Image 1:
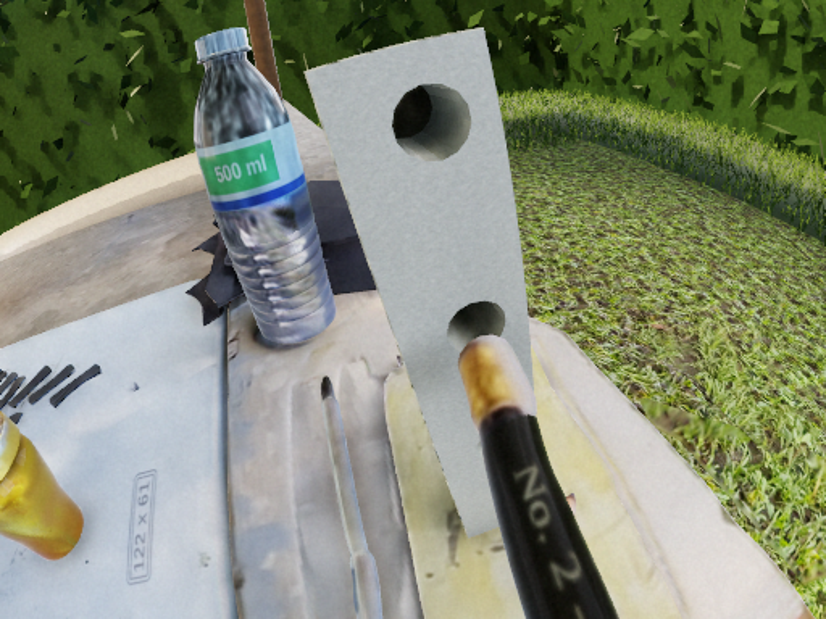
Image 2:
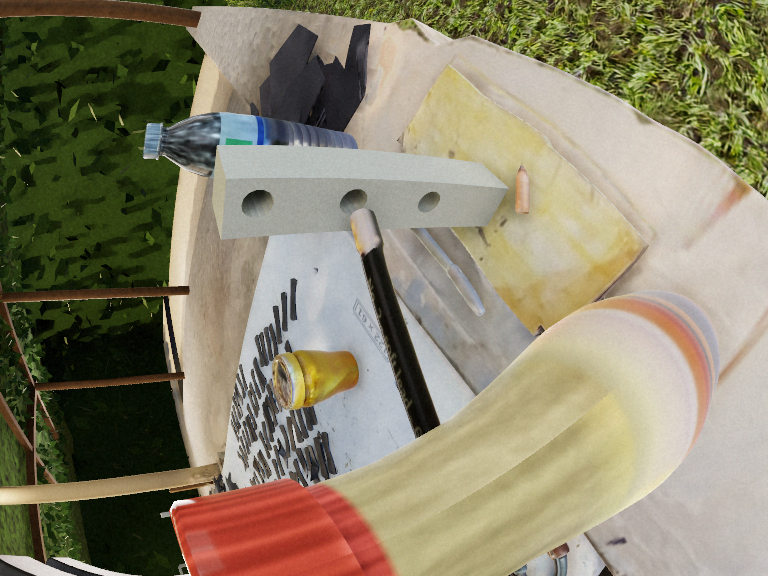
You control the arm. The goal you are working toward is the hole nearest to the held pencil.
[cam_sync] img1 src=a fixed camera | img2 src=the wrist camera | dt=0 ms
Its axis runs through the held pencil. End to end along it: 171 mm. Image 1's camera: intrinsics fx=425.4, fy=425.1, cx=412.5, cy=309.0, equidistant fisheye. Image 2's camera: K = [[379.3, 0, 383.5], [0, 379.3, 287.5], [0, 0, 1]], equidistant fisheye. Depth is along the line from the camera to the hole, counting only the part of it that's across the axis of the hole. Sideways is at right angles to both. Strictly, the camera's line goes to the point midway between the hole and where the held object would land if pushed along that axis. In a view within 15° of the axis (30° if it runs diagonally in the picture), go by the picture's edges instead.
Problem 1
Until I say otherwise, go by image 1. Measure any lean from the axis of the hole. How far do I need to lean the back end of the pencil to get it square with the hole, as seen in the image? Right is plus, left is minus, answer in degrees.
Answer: 3.8°
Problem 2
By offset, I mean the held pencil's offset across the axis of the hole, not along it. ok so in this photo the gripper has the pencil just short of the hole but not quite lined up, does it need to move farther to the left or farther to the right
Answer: farther to the right
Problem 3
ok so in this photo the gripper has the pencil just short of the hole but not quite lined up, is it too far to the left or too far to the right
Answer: too far to the left
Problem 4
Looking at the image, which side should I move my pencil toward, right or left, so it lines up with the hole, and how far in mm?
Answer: Right, 2.0 mm
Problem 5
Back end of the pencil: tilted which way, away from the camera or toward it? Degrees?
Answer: Toward the camera, 11.6°
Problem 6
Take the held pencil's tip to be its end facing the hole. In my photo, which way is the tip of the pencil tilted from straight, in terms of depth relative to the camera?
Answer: Away from the camera
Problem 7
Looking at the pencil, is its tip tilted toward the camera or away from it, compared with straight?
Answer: away
